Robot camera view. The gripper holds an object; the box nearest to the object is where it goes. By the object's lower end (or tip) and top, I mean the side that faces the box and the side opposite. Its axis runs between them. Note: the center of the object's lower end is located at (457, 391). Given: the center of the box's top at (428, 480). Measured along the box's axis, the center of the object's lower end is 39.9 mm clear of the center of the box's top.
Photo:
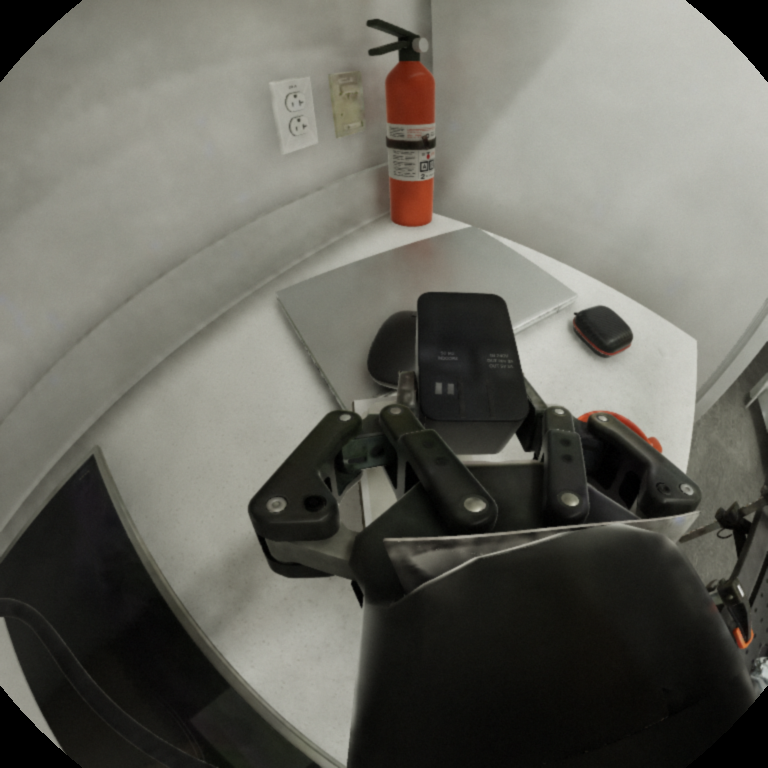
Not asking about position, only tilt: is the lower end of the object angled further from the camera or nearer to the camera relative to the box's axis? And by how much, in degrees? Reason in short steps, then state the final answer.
If it were straight, the object would be seen about 37° from end-on
It's seen about 32° from end-on
Its top leans 37 - 32 = 5° nearer to the camera, so its lower end points further from the camera
Answer: further, 5°
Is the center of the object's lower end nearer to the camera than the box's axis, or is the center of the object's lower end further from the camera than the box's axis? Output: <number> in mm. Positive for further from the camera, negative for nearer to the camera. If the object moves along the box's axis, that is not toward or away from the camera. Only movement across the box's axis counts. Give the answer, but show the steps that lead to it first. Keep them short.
Lower end at (457, 391), box at (428, 480)
Gap along the axis ≈ 39.9 mm
Pushed straight on, it lands at (449, 427)
Its miss has a component of 57.0 px further from the camera
Scale that way ≈ 1.43 px/mm
Offset = 57.0 / 1.43 = 39.9 mm
Answer: 39.9
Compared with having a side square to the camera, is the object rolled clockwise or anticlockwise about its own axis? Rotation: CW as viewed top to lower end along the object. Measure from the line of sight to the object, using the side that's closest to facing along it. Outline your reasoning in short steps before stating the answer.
Across its lower end, its midline runs from (415, 390) to (498, 392)
Square to the camera, that would run from (417, 380) to (498, 402)
So it's rolled about 17° anticlockwise
Answer: anticlockwise
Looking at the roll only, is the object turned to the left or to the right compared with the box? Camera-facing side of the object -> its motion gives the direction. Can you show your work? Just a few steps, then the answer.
Across its lower end, its midline runs from (415, 390) to (498, 392)
Matched to the box, that would run from (416, 397) to (497, 386)
So it's rolled about 10° to the left
Answer: left
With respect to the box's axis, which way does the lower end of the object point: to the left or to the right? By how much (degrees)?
left, 1°
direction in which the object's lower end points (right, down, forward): [0.05, 0.53, 0.85]
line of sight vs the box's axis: 21°
